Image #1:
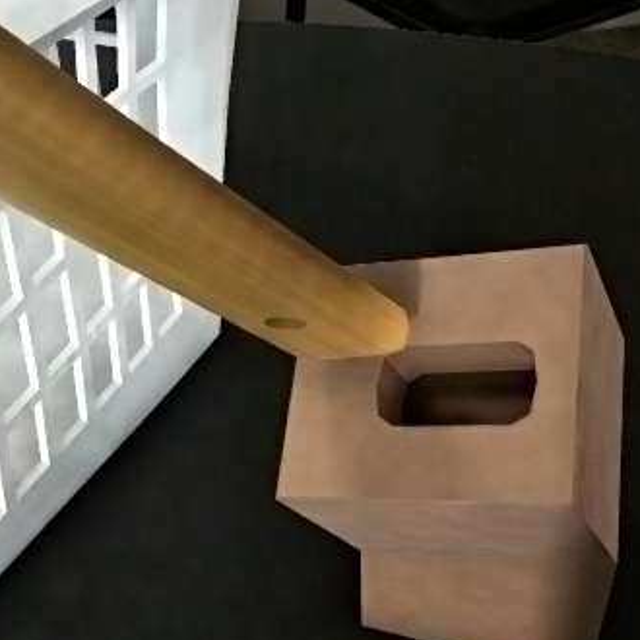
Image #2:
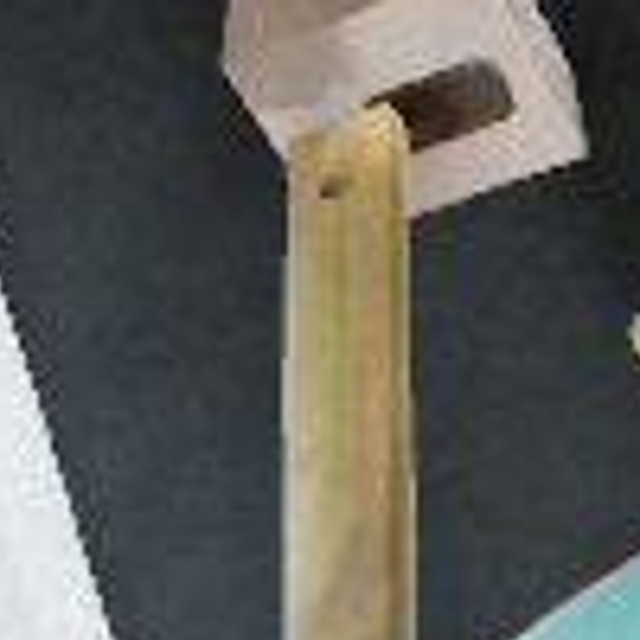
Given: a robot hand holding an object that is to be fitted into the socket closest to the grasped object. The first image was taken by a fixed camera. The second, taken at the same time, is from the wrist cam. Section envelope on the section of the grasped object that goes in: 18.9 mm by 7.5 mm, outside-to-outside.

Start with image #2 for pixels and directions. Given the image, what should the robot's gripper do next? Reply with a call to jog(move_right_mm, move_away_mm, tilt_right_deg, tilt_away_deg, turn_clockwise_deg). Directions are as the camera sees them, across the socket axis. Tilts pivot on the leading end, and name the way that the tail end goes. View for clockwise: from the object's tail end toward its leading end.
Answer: jog(14.7, -0.9, 0, -8, 0)
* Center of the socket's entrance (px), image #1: (453, 384)
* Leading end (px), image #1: (355, 338)
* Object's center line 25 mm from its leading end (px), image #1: (268, 283)
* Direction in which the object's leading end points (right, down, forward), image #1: [0.50, 0.24, 0.83]
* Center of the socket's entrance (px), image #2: (439, 108)
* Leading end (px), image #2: (346, 130)
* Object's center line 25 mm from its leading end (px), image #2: (346, 220)
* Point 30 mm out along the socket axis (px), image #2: (446, 192)
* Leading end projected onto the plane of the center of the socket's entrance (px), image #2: (346, 113)
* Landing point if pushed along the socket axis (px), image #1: (371, 355)

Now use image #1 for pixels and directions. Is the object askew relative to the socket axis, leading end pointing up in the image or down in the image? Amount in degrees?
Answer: 7° up

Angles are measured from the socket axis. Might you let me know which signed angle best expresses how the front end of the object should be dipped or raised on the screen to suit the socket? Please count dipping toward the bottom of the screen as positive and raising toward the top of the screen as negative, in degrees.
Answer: +7°
